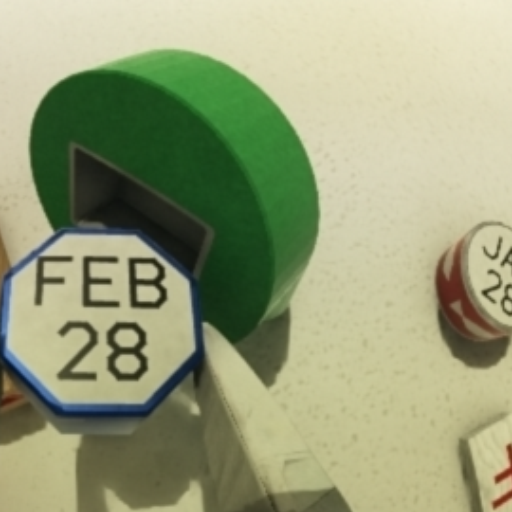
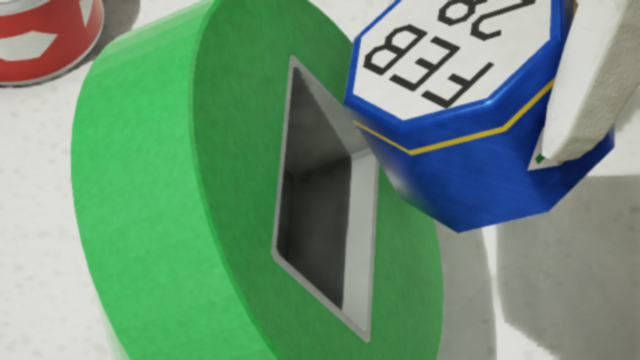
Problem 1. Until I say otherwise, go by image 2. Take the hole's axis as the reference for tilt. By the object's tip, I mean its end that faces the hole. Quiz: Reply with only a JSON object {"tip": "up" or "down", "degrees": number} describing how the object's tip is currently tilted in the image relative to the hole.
{"tip": "up", "degrees": 5}

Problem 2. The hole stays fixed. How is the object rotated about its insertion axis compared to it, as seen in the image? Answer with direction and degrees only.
clockwise 7 degrees

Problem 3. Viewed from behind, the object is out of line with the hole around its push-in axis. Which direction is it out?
Clockwise

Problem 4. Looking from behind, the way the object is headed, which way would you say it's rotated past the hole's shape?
Clockwise.

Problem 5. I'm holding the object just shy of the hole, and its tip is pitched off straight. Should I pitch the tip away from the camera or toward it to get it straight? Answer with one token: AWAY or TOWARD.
AWAY

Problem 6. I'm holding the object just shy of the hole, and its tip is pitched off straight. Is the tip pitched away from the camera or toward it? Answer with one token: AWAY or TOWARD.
TOWARD

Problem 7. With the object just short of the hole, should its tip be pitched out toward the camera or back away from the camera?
Back away from the camera

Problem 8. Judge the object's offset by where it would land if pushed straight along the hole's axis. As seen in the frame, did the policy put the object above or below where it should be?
Above

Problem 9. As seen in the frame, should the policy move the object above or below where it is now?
Below

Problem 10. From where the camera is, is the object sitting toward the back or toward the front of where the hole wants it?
back

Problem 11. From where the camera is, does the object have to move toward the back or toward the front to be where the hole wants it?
front
